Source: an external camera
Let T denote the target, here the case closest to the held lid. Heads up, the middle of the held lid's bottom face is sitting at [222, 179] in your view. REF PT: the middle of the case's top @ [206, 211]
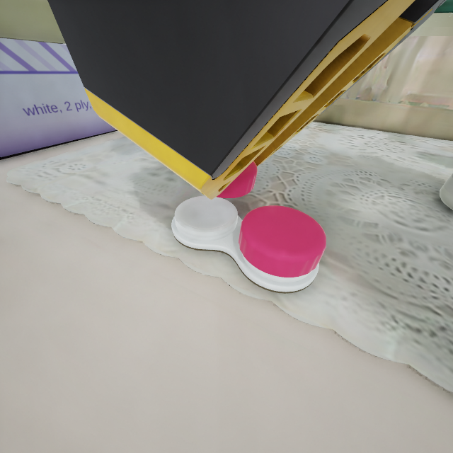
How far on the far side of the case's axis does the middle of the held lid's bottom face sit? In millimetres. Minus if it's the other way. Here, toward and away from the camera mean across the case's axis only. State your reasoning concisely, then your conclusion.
Lower end at [222, 179], case at [206, 211]
Gap along the axis ≈ 8.6 mm
Pushed straight on, it lands at [221, 196]
Its miss has a component of 15.1 px to the far side
Scale that way ≈ 1.22 px/mm
Offset = 15.1 / 1.22 = 12.4 mm
Final answer: +12.4

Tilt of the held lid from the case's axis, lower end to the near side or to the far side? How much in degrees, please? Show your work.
Lower end at [222, 179]
10 mm back along its center line: [225, 157]
If it were straight, that would be at [223, 156]
The difference has a component of 0.8 px to the near side
At about 0.89 px/mm, that's 0.8 / 0.89 = 0.9 mm
Its tail end leans asin(0.9 / 10) = 5° that way, so its lower end points to the far side
Final answer: far side, 5 deg

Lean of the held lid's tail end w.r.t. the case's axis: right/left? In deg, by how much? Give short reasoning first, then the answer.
Lower end at [222, 179]
10 mm back along its center line: [225, 157]
If it were straight, that would be at [223, 156]
The difference has a component of 2.3 px right
At about 2.45 px/mm, that's 2.3 / 2.45 = 0.9 mm
Its tail end leans asin(0.9 / 10) = 5° that way, so its lower end points left
Final answer: right, 5 deg
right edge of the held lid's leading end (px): [253, 182]
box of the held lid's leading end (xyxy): [189, 163, 254, 198]
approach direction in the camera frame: [-0.04, 0.77, 0.63]
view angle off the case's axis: 55 deg
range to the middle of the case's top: 8.3 cm
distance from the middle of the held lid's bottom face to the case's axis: 14.1 mm
